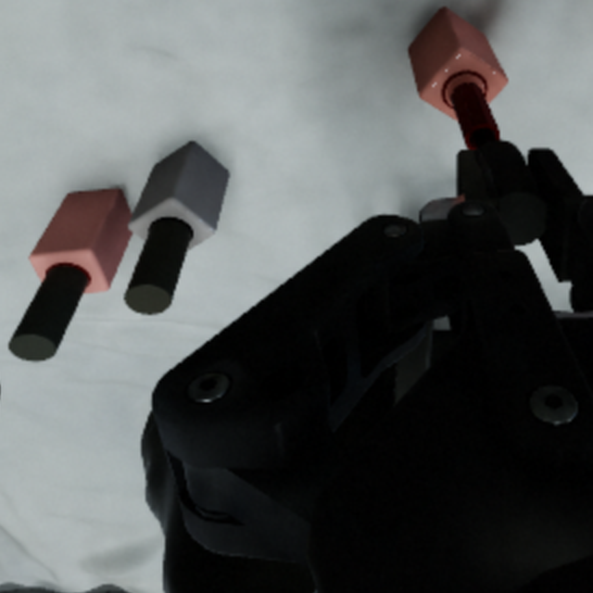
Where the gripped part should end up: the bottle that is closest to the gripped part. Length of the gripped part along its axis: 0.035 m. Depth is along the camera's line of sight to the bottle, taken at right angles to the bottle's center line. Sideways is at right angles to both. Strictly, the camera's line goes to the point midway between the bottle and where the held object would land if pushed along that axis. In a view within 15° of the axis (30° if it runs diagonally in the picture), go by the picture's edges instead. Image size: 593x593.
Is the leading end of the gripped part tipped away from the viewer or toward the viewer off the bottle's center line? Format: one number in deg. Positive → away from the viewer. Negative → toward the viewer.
14
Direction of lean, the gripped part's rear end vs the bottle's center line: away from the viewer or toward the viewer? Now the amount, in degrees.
Toward, 14°
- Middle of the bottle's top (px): (482, 138)
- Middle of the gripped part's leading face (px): (497, 163)
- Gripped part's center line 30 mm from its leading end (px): (514, 210)
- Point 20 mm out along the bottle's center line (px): (496, 175)
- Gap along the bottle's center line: 14.3 mm
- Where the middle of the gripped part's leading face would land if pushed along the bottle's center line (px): (487, 138)
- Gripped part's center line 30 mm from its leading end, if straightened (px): (523, 230)
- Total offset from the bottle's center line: 1.6 mm
